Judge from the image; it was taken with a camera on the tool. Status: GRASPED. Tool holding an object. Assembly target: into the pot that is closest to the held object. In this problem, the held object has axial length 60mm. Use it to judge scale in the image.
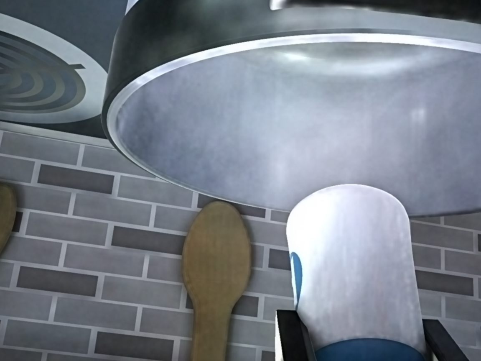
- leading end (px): (345, 219)
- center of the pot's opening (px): (346, 159)
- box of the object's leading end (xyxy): [288, 180, 404, 253]
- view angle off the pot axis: 71°
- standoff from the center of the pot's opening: 8 mm
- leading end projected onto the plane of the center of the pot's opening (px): (346, 191)
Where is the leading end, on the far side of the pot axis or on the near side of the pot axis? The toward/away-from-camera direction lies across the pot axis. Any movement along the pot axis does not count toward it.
far side
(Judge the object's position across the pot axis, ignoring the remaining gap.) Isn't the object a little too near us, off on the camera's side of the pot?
No
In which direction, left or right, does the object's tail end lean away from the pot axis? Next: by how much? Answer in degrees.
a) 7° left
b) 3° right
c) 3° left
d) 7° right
d
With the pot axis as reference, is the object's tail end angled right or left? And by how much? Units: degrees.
right, 7°
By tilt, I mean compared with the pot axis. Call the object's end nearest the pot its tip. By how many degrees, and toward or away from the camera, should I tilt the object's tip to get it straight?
26 degrees, toward the camera.
